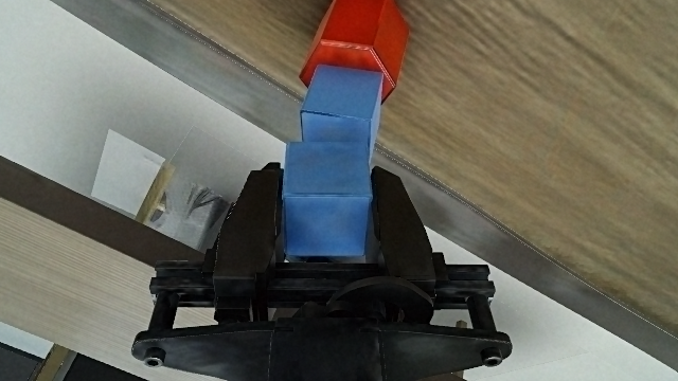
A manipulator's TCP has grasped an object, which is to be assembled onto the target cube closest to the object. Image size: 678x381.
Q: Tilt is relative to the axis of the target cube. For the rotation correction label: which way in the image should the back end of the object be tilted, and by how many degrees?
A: Left, 11°
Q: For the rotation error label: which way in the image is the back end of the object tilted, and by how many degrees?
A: Right, 11°
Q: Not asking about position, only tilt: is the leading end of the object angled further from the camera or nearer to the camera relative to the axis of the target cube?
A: further
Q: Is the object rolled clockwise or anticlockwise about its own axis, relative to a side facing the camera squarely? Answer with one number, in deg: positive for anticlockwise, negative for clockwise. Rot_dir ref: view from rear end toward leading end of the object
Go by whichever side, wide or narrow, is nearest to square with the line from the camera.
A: -2
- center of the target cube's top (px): (335, 142)
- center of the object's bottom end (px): (325, 173)
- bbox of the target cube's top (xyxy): [298, 109, 372, 172]
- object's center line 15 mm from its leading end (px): (326, 199)
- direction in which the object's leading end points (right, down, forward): [-0.03, -0.65, 0.76]
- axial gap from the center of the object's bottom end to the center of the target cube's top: 16 mm
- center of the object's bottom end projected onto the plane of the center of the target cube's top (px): (335, 143)
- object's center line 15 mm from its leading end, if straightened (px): (316, 204)
